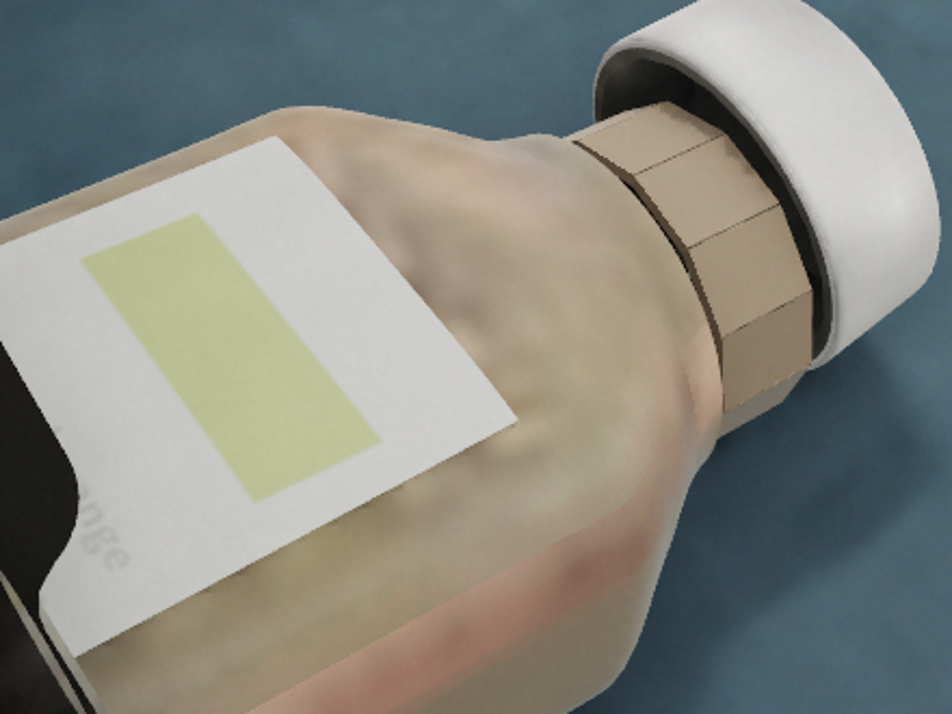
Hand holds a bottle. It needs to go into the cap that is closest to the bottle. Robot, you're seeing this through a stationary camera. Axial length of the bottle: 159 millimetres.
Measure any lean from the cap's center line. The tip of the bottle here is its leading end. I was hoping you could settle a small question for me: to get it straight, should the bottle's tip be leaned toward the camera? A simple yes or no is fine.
Yes
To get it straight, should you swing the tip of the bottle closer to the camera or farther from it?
closer
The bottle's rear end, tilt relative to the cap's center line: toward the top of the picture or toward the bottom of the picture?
up
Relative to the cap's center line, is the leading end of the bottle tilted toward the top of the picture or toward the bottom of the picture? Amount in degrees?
6 degrees down
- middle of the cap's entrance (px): [706, 211]
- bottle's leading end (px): [701, 255]
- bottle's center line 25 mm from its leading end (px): [512, 349]
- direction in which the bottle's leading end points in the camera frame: [0.81, -0.36, 0.46]
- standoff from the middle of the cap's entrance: 3.2 mm
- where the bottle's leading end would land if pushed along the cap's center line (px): [723, 241]
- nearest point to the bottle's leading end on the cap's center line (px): [683, 225]
